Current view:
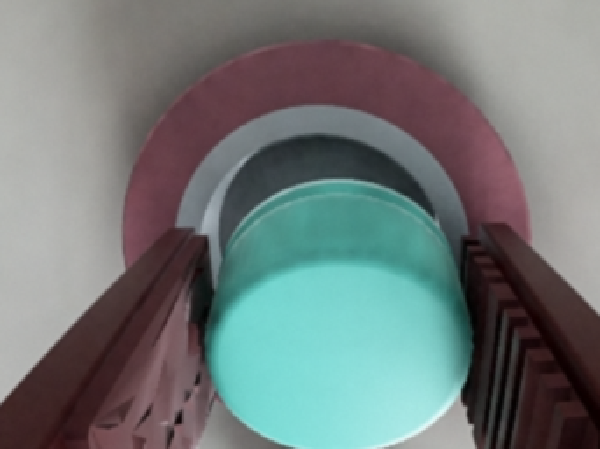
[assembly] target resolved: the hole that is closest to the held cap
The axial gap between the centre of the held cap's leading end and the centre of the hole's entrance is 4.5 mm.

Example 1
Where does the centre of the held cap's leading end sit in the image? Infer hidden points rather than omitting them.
x=338, y=289
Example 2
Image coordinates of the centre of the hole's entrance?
x=318, y=258
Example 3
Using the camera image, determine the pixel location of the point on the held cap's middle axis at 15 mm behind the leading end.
x=339, y=358
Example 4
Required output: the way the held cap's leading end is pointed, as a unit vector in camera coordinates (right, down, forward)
[-0.01, -0.55, 0.84]
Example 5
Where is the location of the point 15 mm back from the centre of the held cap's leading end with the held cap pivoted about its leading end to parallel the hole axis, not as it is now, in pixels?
x=327, y=334
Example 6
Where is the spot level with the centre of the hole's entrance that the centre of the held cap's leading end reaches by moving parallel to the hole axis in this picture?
x=340, y=278
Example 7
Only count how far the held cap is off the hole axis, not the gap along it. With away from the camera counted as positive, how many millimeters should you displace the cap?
-2.0 mm
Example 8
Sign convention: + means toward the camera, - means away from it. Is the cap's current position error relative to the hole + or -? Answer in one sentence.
The error is -.
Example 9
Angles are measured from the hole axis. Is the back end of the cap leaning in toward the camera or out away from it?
away
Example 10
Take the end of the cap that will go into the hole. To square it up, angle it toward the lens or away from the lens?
Away from the lens
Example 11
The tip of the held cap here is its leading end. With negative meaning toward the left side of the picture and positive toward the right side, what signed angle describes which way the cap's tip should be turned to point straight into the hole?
+9°
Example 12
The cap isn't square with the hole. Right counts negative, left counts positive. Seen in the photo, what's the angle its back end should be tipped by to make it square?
9°
